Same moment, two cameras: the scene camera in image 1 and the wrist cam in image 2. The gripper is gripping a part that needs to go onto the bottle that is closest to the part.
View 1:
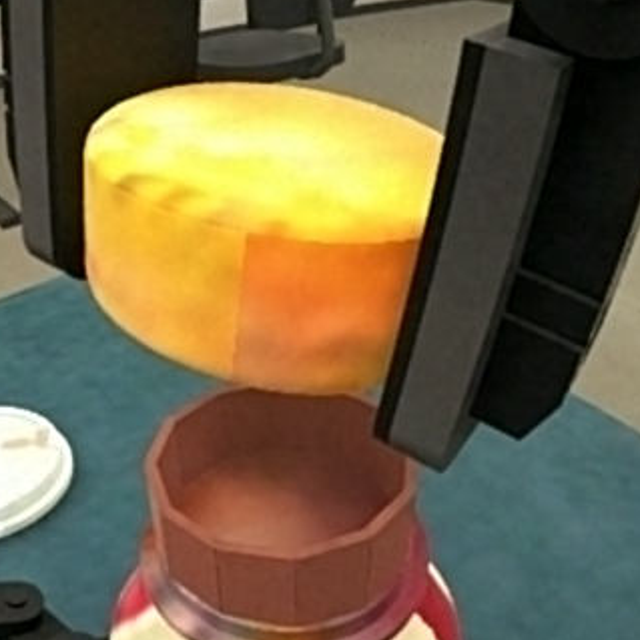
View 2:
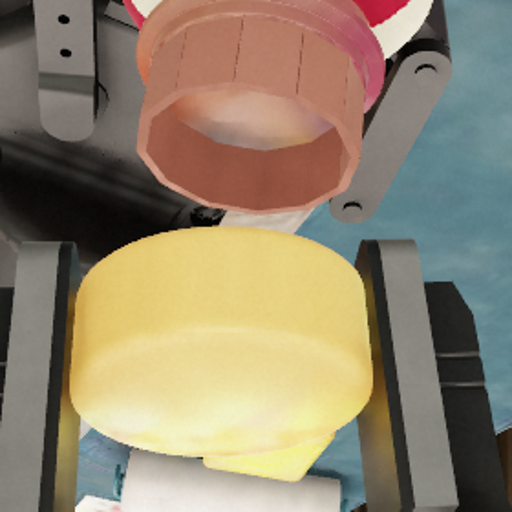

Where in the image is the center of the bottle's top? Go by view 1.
[282, 455]

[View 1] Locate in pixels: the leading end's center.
[275, 283]

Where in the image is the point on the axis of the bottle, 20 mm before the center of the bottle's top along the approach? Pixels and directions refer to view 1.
[276, 311]

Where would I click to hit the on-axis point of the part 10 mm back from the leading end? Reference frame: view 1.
[286, 197]

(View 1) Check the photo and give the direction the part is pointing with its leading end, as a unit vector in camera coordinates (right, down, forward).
[-0.07, 0.84, 0.53]

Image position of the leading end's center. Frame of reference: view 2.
[223, 292]

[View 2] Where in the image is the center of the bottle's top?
[246, 156]

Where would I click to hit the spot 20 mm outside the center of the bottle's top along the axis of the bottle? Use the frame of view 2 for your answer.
[228, 274]

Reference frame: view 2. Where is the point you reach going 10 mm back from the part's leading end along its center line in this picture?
[225, 359]

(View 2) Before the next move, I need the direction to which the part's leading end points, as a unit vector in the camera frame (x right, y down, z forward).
[-0.06, -0.84, 0.55]

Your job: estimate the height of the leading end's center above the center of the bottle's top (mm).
23

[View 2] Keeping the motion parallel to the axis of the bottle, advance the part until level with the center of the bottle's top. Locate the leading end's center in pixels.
[245, 154]

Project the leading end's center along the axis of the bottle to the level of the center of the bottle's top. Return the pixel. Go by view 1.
[282, 452]

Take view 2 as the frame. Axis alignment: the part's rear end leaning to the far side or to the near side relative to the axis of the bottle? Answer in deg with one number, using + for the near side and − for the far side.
2

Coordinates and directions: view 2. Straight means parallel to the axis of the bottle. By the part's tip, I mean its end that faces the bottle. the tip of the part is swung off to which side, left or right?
left

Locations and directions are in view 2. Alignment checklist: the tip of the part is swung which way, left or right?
left

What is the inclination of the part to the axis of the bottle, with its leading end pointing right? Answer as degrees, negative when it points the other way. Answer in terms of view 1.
-9

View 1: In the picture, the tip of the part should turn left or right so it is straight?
right
